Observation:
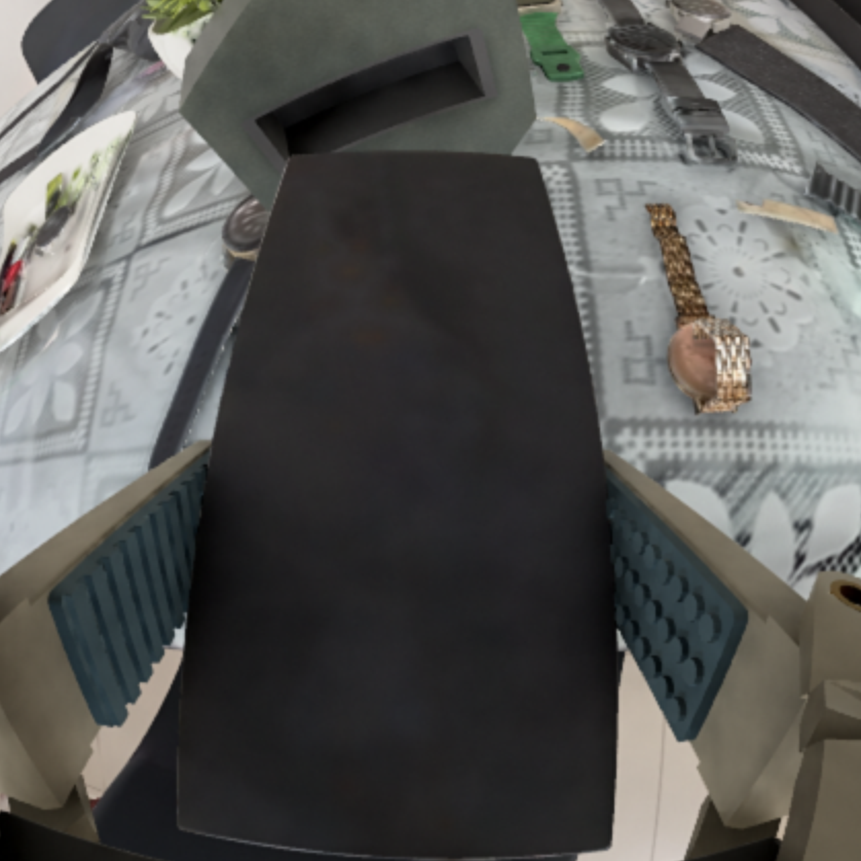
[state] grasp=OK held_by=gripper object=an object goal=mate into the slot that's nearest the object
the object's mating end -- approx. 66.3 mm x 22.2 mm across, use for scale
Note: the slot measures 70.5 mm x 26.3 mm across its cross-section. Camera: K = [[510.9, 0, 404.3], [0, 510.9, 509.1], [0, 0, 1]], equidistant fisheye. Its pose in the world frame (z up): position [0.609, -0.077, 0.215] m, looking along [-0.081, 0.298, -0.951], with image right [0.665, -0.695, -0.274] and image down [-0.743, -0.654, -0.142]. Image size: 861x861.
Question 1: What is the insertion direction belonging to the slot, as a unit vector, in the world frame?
[0.53, 0.85, 0.00]
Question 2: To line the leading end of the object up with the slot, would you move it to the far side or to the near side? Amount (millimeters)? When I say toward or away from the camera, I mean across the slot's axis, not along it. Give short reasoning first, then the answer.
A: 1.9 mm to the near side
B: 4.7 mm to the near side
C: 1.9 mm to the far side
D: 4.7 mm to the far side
Leading end at (412, 181), slot at (372, 101)
Gap along the axis ≈ 40.0 mm
Pushed straight in, it lands at (382, 109)
Its miss has a component of 11.3 px to the far side
Scale that way ≈ 2.38 px/mm
Offset = 11.3 / 2.38 = 4.7 mm
Answer: B
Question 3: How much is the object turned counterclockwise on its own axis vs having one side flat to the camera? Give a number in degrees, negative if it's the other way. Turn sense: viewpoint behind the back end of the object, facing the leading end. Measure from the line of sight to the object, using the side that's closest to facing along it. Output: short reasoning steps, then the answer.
Across its leading end, its midline runs from (295, 185) to (530, 188)
Square to the camera, that would run from (294, 181) to (529, 192)
So it's rolled about 3° counterclockwise
Answer: 3
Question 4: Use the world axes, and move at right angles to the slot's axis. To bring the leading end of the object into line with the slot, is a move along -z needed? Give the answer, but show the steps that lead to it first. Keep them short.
Move right ≈ -1.8 mm, along [0.85, -0.53, -0.01]
Move to the far side ≈ -4.7 mm, along [-0.01, 0.01, -1.00]
z: -1.8 × -0.01 + -4.7 × -1.0 = 4.7 mm
Answer: no
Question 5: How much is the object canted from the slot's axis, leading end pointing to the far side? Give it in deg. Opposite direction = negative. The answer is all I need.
11
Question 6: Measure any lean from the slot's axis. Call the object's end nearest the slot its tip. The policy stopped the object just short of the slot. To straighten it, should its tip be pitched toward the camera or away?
Its tip should be pitched toward the camera.
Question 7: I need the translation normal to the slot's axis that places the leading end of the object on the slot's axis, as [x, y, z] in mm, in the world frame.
[-1.5, 0.9, 4.7]
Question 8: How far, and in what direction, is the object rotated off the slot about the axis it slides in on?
17 degrees clockwise
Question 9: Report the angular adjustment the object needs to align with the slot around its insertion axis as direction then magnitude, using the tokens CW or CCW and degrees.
CCW 17
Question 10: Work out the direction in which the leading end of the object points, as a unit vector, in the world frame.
[0.70, 0.69, -0.18]
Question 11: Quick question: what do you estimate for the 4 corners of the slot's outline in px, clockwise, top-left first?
(253, 120), (468, 34), (485, 96), (291, 170)
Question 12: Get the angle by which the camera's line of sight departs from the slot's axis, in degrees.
33
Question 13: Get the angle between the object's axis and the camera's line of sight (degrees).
34
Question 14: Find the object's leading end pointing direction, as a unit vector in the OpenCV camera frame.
[0.04, -0.95, 0.32]
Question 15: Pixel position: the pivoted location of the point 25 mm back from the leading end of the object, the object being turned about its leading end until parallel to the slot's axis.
(436, 243)
